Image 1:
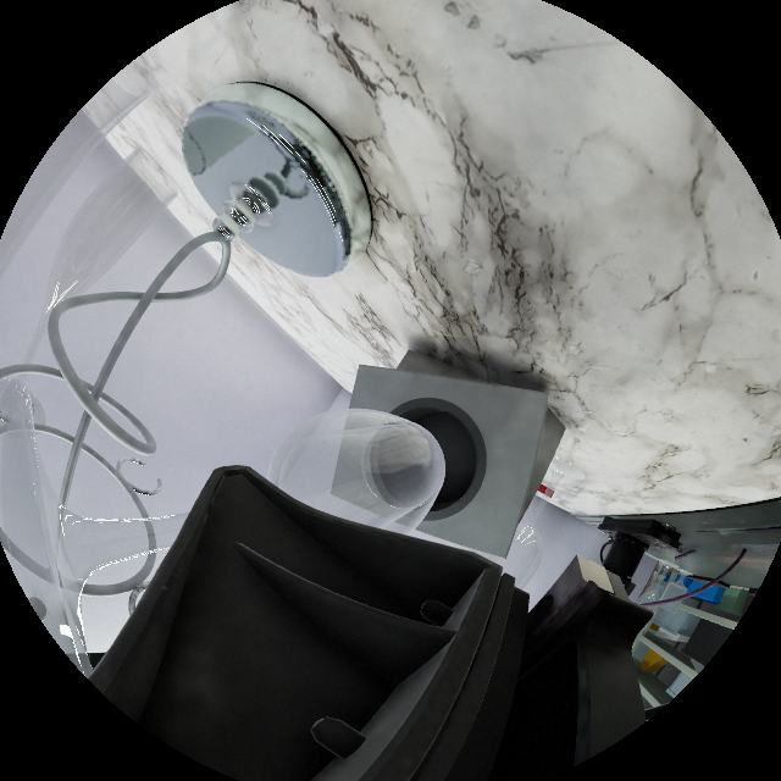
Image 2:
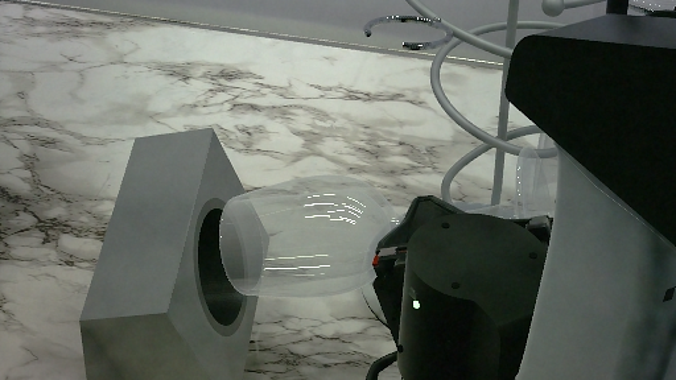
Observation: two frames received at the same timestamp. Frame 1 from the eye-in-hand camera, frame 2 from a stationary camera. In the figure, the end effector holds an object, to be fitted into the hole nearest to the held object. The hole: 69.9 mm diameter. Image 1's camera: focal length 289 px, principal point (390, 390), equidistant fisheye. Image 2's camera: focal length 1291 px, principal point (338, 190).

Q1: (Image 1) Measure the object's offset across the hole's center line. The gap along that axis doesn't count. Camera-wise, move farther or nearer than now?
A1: Nearer

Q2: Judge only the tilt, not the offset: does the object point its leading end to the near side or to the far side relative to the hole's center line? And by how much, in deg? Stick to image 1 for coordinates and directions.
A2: Far side, 0.6 degrees

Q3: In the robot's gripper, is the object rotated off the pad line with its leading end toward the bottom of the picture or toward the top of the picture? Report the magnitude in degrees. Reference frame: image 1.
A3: Down, 0.7 degrees

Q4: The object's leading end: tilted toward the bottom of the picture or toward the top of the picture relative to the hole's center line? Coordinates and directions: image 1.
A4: Up

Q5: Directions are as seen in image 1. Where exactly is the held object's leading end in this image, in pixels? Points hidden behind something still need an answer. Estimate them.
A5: (400, 466)

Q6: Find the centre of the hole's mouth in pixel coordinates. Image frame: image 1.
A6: (424, 459)

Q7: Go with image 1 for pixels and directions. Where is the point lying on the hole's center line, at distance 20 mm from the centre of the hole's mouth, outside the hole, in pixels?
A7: (411, 461)

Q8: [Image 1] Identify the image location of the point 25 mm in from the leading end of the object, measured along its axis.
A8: (381, 473)

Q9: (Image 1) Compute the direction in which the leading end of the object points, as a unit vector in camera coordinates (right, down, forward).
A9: [0.44, 0.09, 0.89]

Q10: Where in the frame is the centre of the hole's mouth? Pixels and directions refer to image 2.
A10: (222, 266)

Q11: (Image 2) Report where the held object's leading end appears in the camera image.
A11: (241, 245)

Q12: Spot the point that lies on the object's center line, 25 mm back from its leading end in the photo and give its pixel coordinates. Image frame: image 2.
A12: (280, 241)

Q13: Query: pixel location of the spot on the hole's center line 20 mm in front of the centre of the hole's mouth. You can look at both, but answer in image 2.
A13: (253, 263)

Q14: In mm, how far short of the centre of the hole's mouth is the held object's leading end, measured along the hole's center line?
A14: 13.3 mm

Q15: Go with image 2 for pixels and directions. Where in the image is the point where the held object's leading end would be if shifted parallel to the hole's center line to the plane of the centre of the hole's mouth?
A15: (221, 247)

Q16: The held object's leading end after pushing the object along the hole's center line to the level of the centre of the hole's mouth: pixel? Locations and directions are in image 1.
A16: (409, 465)

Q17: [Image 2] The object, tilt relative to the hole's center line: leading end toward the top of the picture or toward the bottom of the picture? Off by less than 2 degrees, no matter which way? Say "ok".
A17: ok

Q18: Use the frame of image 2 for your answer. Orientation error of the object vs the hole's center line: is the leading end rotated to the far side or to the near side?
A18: Far side

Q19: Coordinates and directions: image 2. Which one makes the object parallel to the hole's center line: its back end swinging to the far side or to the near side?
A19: Far side
